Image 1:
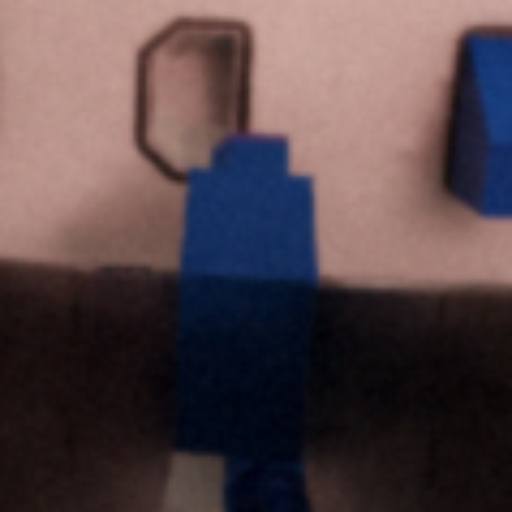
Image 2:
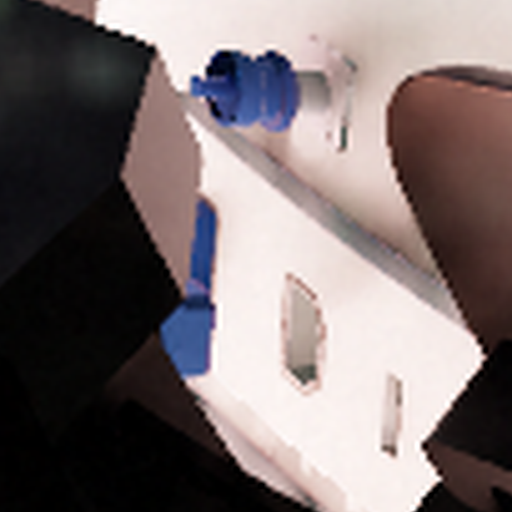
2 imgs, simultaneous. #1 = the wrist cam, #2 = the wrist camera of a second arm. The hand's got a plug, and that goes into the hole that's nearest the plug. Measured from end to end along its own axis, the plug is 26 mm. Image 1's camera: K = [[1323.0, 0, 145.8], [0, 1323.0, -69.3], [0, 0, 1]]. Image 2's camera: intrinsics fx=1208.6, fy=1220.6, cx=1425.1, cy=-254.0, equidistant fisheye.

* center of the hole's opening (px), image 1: (192, 102)
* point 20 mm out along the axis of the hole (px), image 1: (188, 184)
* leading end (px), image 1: (246, 198)
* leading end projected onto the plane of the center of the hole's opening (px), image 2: (283, 320)
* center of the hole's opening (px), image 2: (302, 339)
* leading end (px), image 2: (201, 331)
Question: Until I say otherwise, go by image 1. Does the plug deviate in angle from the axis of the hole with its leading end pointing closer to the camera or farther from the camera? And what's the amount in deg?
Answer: closer, 5 degrees
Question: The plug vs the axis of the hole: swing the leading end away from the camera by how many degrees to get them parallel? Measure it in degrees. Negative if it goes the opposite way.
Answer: 5
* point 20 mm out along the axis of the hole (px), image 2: (224, 351)
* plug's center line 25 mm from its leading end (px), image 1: (242, 361)
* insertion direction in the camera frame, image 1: [0.06, -0.33, 0.94]
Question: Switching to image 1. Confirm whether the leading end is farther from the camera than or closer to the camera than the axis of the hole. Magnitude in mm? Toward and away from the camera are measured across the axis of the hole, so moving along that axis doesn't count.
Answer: farther, 1 mm
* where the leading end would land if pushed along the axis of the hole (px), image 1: (243, 109)
